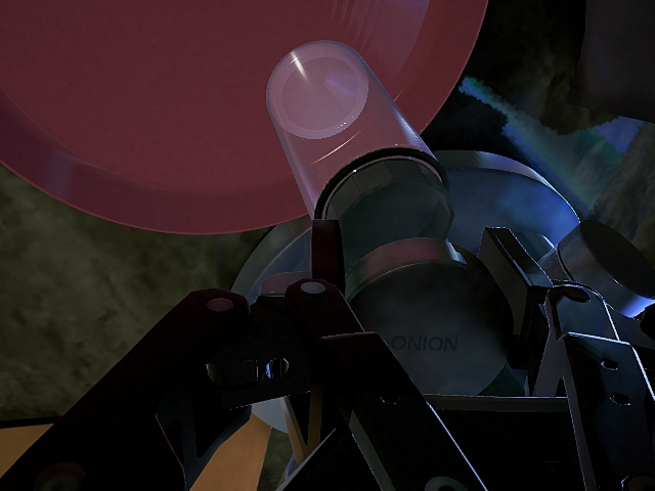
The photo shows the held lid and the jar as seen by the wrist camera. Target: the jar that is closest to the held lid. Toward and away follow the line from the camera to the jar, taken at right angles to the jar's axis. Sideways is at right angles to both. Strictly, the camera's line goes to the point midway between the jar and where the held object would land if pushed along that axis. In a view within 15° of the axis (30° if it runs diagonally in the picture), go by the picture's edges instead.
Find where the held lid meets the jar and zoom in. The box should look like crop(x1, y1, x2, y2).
crop(270, 140, 570, 440)
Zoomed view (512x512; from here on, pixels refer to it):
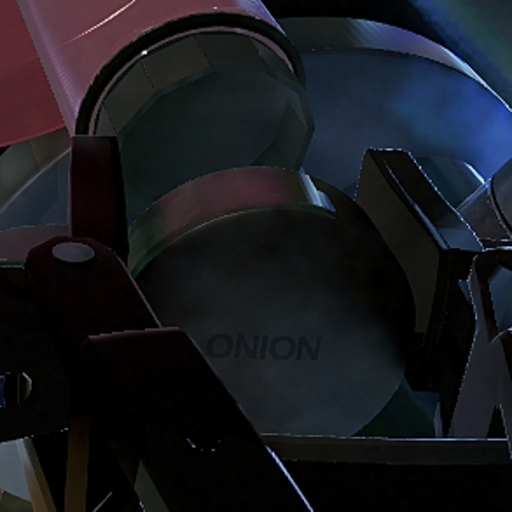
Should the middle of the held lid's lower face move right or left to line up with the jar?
Right
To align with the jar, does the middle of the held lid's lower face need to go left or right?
Right
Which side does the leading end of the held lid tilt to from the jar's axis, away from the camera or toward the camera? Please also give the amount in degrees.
Away, 21 deg
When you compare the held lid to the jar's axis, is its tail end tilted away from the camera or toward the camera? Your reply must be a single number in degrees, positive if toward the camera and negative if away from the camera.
21
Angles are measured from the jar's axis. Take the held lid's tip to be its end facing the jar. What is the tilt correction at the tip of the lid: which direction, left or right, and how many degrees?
Left, 4°
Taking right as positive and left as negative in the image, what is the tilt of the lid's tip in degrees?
4°
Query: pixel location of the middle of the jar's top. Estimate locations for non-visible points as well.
(212, 153)
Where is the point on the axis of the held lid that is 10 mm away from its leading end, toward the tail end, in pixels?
(259, 335)
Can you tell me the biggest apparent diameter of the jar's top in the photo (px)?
219 px
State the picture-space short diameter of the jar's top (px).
152 px
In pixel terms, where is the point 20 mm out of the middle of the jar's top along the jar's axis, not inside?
(256, 233)
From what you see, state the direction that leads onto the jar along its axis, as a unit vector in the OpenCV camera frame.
[-0.26, -0.64, 0.72]
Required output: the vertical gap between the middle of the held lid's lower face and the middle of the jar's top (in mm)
31 mm
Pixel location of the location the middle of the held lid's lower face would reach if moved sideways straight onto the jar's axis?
(283, 282)
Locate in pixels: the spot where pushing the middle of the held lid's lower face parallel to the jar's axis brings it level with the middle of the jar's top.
(180, 167)
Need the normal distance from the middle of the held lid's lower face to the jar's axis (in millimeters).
6 mm
